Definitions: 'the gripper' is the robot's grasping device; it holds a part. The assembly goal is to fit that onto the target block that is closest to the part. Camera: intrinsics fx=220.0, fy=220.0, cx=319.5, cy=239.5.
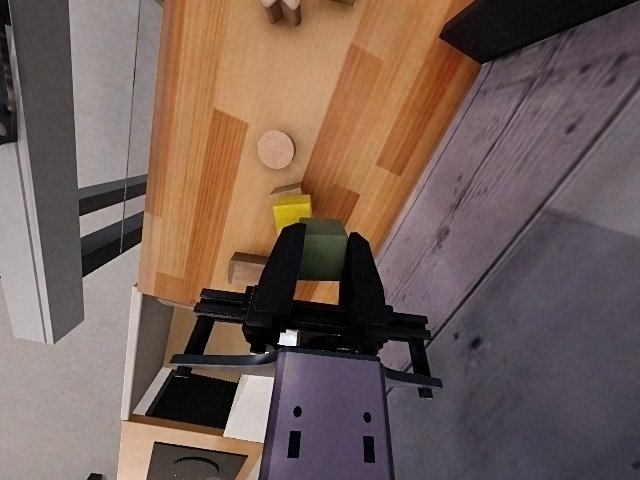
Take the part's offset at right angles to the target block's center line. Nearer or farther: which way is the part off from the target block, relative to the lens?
Nearer
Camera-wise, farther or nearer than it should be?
Nearer
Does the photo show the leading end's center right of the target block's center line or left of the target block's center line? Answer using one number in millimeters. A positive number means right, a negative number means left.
18.4
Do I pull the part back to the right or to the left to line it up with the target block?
left
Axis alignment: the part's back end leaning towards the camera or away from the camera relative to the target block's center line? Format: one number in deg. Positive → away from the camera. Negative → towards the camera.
0
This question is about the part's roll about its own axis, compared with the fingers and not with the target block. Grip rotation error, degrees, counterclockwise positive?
+7°
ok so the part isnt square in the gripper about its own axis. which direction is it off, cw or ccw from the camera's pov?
ccw
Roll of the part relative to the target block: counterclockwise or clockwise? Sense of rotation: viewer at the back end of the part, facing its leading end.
clockwise
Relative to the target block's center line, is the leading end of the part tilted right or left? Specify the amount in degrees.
0°
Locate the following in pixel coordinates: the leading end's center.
(319, 238)
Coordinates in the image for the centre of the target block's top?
(293, 222)
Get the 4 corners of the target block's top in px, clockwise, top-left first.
(272, 206), (310, 203), (313, 237), (278, 240)
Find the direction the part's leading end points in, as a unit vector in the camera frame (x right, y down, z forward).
[-0.03, -0.42, 0.91]
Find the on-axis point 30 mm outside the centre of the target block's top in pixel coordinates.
(290, 239)
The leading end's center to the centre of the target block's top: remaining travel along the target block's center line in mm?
30.7 mm
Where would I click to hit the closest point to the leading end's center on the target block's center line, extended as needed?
(290, 239)
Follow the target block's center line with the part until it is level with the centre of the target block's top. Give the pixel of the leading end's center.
(317, 221)
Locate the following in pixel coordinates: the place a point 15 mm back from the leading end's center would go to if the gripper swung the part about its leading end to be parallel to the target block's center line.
(320, 249)
